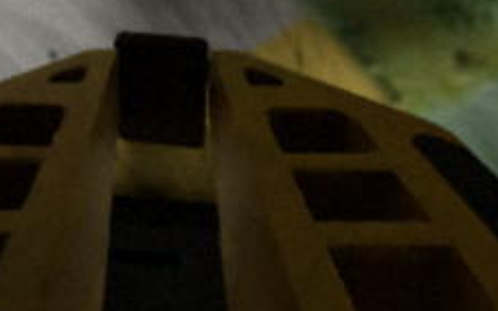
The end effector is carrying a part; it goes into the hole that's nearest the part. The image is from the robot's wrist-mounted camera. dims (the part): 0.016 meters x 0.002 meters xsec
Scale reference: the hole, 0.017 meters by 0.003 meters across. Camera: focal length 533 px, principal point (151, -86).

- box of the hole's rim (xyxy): [98, 247, 181, 268]

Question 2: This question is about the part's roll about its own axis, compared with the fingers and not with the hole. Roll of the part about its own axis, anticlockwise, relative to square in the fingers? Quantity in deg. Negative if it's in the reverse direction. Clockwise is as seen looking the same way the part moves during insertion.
-7
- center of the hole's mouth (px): (140, 257)
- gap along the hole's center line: 31.6 mm

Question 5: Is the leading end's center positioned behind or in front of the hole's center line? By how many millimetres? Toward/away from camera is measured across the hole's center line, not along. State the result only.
4.4 mm behind

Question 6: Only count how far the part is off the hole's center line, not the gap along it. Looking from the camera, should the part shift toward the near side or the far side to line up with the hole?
Near side
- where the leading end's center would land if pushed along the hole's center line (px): (161, 235)
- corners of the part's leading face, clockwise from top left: (120, 132), (204, 141), (204, 150), (118, 140)

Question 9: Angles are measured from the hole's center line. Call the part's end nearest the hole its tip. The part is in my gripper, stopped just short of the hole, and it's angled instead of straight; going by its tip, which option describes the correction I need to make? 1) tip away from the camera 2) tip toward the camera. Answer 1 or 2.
1

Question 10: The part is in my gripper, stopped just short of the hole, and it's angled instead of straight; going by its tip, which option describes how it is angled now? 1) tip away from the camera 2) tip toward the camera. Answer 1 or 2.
2
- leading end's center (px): (161, 141)

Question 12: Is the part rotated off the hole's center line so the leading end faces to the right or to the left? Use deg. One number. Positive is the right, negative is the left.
0

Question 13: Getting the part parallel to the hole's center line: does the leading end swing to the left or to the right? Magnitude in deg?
0 deg
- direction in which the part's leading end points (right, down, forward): [0.01, 0.91, 0.42]

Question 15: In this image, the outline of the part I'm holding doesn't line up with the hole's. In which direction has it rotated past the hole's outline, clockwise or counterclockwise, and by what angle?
Clockwise, 4°.

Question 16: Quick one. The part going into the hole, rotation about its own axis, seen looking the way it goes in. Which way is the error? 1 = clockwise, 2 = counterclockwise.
1
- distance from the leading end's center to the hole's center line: 6.3 mm
